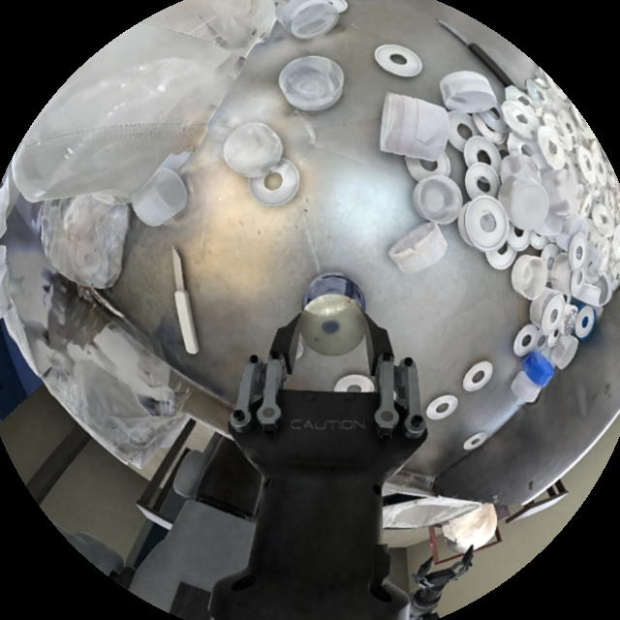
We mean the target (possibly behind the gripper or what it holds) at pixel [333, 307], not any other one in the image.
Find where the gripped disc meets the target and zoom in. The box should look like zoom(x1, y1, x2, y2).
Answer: zoom(260, 250, 380, 370)
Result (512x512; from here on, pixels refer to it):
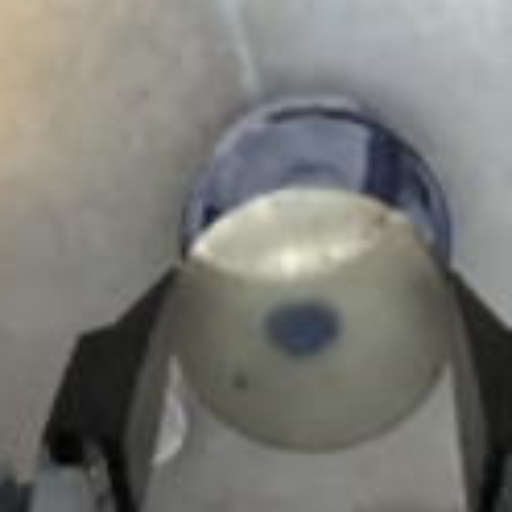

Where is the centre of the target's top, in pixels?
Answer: [315, 246]

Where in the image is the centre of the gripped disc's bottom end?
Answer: [312, 324]

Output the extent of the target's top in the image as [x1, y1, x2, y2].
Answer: [179, 112, 452, 367]

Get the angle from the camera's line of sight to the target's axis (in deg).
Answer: 21°

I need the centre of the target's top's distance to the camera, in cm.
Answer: 22.2 cm

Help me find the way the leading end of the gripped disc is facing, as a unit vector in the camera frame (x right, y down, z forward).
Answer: [0.11, -0.31, 0.95]

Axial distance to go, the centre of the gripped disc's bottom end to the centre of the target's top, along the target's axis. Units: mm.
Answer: Unclear from this far: roughly 21 to 44 mm. A closer look would help.

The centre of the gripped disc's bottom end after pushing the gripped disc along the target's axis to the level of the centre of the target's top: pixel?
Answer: [313, 270]

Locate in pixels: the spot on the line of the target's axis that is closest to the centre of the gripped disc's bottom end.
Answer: [315, 296]

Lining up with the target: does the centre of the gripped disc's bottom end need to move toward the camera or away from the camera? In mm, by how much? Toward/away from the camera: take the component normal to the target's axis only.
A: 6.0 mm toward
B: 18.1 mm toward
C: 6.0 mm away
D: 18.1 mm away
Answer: A

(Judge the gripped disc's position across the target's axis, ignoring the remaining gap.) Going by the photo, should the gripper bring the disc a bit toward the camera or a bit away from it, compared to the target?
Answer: A bit toward the camera, 6.0 mm.

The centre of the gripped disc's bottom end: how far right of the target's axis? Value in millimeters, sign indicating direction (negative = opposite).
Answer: -0.5

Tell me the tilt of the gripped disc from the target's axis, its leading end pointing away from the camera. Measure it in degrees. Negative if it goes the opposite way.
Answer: 4
